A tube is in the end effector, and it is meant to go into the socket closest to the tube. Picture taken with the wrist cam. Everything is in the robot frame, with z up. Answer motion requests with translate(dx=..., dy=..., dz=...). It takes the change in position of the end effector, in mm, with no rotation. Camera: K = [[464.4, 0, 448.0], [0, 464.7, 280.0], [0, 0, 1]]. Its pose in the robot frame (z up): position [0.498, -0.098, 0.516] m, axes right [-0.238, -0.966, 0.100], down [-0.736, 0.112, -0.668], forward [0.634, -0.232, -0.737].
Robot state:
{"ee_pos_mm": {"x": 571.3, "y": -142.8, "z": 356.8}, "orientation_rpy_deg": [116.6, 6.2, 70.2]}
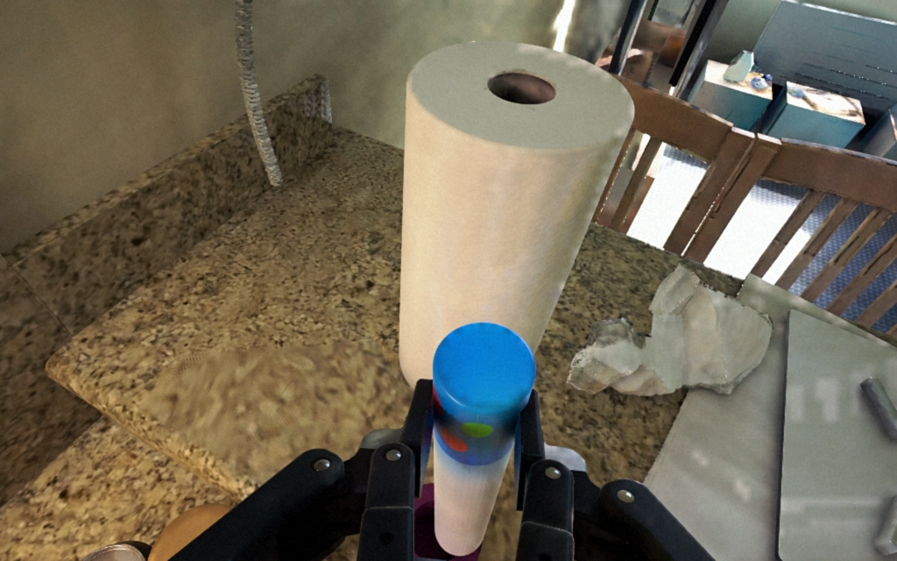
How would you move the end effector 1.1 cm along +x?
translate(dx=11.0, dy=0.0, dz=0.0)
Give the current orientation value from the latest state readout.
[116.6, 6.2, 70.2]
